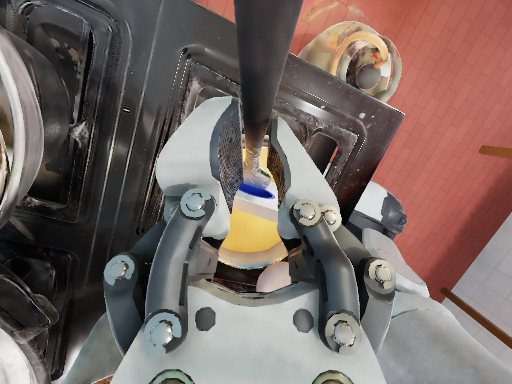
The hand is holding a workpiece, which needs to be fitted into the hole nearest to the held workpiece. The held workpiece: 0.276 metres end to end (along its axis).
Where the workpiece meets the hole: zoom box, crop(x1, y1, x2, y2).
crop(150, 30, 320, 200)
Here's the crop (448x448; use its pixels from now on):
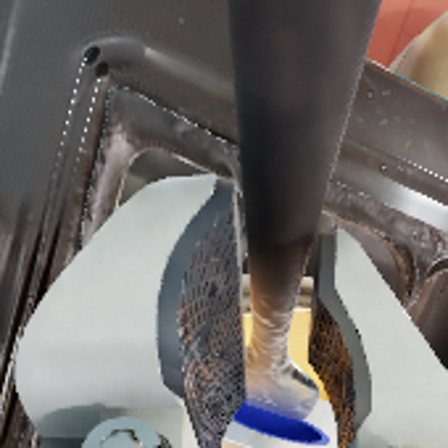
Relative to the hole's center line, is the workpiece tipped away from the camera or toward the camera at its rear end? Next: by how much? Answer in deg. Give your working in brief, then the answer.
If it were straight, the workpiece would be seen about 22° from end-on
It's seen about 13° from end-on
Its rear end leans 22 - 13 = 9° toward the camera, so its leading end points away from the camera
Answer: Toward, 9°
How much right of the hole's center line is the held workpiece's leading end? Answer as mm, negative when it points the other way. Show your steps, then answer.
Leading end at x=263, y=409, hole at x=272, y=422
Gap along the axis ≈ 1.8 mm
Pushed straight in, it lands at x=262, y=410
Its miss has a component of 11.7 px left
Scale that way ≈ 2.32 px/mm
Offset = 11.7 / 2.32 = 5.0 mm
Answer: -5.0
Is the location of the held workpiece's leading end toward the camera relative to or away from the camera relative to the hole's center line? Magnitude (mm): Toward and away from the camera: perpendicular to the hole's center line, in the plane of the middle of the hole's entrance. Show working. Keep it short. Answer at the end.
Leading end at x=263, y=409, hole at x=272, y=422
Gap along the axis ≈ 1.8 mm
Pushed straight in, it lands at x=262, y=410
Its miss has a component of 9.5 px away from the camera
Scale that way ≈ 2.17 px/mm
Offset = 9.5 / 2.17 = 4.4 mm
Answer: Away, 4.4 mm
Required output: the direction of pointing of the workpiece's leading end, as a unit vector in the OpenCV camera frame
[-0.05, 0.20, 0.98]
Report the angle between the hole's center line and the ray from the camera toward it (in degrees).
21°
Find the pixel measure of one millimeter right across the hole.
2.3
